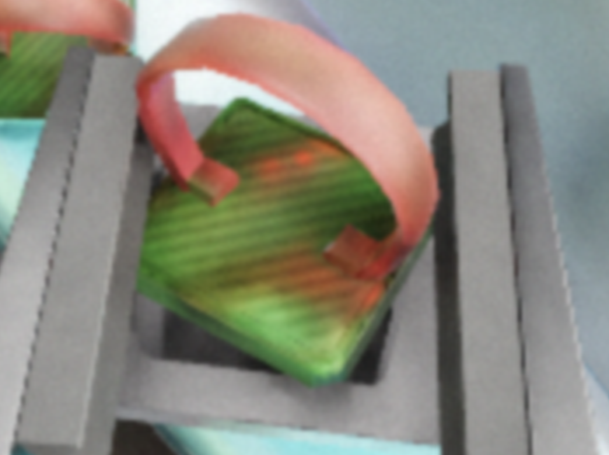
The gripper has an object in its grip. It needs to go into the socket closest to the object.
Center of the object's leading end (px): (280, 248)
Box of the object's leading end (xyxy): [110, 124, 442, 401]
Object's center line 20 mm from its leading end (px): (279, 181)
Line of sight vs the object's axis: 32°
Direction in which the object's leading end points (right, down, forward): [0.01, 0.54, 0.84]

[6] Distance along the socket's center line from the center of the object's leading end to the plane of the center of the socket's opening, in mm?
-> Unclear at this size: roughly 1 to 18 mm. A closer look would help.
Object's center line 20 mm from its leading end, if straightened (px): (277, 213)
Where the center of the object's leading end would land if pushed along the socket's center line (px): (281, 259)

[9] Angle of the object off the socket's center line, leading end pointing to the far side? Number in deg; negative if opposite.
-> -16

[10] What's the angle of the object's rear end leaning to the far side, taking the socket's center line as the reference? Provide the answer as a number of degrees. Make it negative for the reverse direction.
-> 16

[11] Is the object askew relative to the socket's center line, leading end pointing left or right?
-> Left

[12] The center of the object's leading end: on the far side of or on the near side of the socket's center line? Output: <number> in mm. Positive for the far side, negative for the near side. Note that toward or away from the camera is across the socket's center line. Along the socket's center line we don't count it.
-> -0.3

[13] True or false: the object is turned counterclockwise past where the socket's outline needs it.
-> False

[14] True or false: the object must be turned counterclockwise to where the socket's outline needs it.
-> True

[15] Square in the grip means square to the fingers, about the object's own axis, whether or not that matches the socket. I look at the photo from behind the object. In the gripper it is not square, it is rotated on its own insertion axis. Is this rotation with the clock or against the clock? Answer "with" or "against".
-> with

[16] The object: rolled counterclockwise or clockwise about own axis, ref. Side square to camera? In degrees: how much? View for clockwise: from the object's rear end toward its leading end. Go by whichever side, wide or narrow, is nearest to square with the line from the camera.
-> 31° clockwise
